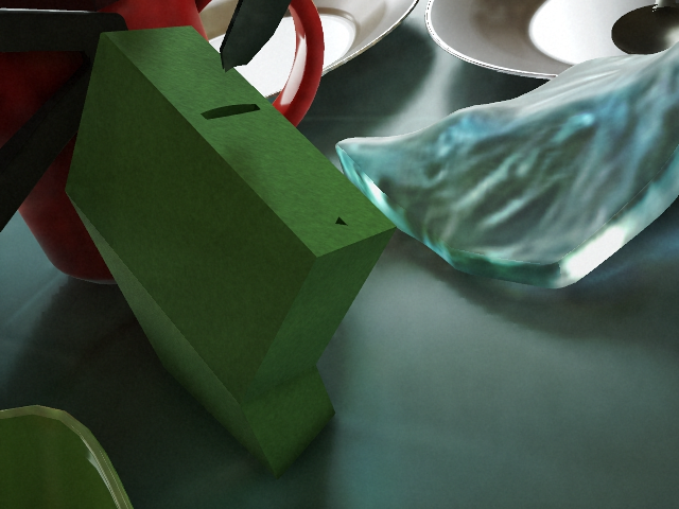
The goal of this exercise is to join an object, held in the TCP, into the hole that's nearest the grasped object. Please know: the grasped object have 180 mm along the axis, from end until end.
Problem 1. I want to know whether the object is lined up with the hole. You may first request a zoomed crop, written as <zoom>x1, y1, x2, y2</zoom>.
<zoom>130, 0, 310, 180</zoom>
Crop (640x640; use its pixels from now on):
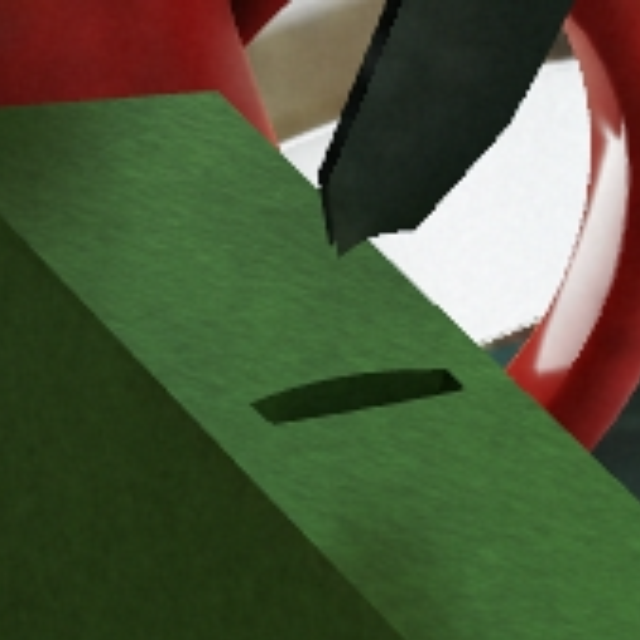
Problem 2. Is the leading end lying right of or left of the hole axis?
left
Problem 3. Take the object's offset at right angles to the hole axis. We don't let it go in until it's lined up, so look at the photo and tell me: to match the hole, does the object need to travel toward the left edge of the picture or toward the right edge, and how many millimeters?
Toward the right edge, 2.5 mm
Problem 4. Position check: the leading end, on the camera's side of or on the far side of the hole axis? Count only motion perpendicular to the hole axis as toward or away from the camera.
far side
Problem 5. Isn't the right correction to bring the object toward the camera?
Yes
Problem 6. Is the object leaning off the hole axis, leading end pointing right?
no
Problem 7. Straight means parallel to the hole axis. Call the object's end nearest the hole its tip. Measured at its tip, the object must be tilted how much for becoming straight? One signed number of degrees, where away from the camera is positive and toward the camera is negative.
-19°
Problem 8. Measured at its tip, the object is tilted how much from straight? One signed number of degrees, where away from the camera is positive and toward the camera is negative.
+19°
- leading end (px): (369, 235)
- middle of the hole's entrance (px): (357, 392)
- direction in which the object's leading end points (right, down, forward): [-0.41, 0.43, 0.81]
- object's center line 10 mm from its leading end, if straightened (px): (419, 96)
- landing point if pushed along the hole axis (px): (339, 319)
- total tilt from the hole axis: 19°
